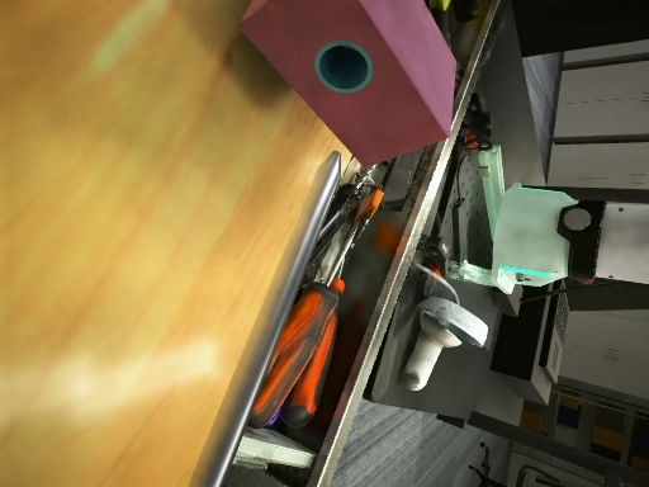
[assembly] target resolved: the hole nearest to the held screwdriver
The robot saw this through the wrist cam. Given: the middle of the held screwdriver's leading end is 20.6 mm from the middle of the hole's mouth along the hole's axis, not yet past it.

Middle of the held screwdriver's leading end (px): (336, 153)
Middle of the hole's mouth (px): (343, 68)
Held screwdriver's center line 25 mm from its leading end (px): (282, 285)
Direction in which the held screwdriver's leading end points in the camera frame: [0.34, -0.88, 0.33]
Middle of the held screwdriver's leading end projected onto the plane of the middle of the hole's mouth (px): (357, 76)
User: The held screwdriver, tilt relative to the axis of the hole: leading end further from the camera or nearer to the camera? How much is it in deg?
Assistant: 10 deg nearer
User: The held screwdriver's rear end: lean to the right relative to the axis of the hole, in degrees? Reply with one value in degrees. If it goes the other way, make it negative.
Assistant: -6
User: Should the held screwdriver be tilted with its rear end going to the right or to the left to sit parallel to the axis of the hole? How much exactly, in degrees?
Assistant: 6 deg right
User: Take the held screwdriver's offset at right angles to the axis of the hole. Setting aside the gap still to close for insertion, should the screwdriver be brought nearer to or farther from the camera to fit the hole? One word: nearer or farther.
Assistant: nearer
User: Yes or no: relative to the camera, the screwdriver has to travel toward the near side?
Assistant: Yes
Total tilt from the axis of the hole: 12 deg
